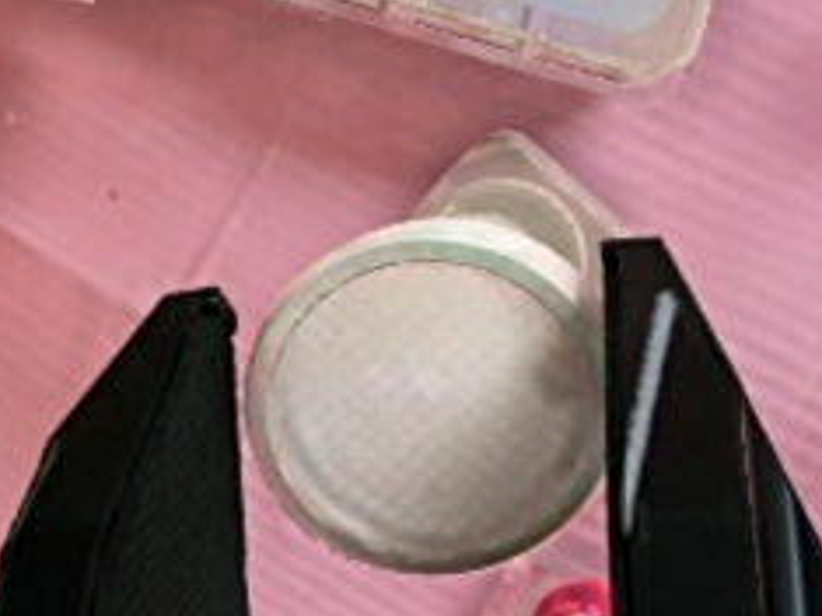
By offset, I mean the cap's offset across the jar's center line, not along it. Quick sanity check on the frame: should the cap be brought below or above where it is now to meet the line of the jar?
Below

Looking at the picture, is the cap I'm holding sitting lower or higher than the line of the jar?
higher

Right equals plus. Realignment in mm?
-13 mm

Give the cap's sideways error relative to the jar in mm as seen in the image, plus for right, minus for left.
+13 mm

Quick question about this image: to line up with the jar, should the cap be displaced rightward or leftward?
It should be displaced leftward.
